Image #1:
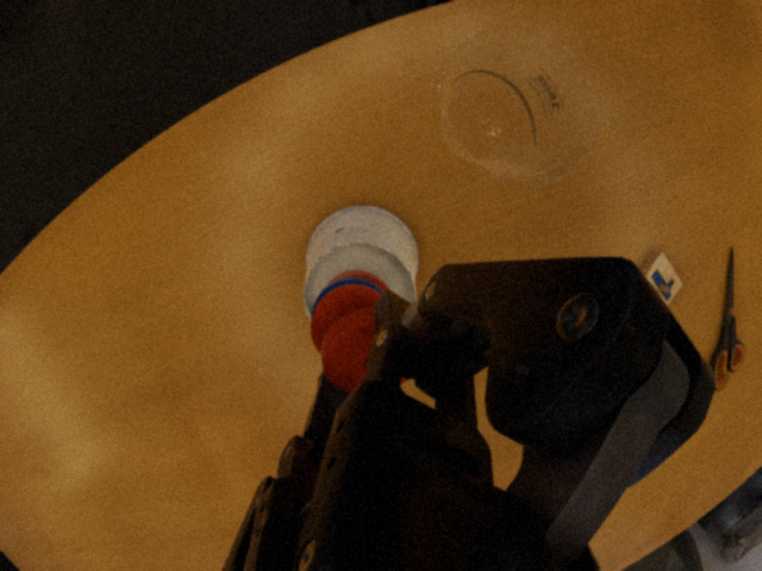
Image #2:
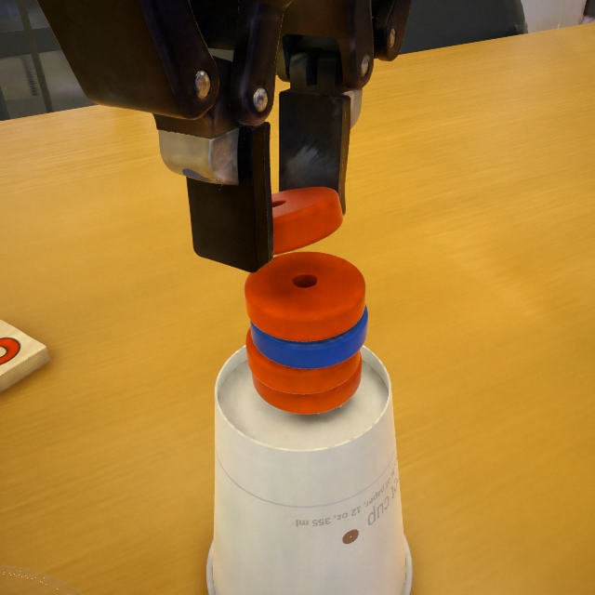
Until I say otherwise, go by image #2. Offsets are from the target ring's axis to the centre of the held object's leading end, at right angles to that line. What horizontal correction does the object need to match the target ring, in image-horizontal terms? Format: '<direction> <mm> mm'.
right 6 mm
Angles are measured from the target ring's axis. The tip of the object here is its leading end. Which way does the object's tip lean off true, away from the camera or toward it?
Toward
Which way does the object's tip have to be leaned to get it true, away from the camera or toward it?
Away
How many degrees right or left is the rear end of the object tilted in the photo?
12° left.
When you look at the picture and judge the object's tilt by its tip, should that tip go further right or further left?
The tip should go further left.
